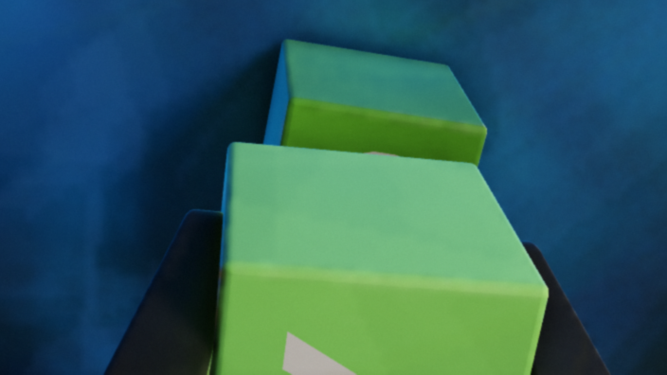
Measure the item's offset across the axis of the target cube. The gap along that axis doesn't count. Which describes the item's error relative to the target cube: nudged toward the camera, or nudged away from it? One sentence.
It's nudged toward the camera.

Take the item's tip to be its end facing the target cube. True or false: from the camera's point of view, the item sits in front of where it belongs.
True

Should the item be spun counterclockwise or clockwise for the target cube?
Clockwise

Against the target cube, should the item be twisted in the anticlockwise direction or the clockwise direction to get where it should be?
clockwise

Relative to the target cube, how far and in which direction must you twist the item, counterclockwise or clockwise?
Twist it 4° clockwise.

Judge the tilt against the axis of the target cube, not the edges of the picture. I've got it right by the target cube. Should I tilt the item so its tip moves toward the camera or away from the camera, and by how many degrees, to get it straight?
Tip toward the camera, 2°

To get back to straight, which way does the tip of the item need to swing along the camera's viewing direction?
Toward the camera

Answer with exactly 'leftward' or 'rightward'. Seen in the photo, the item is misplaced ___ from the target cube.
leftward

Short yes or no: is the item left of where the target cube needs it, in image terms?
Yes
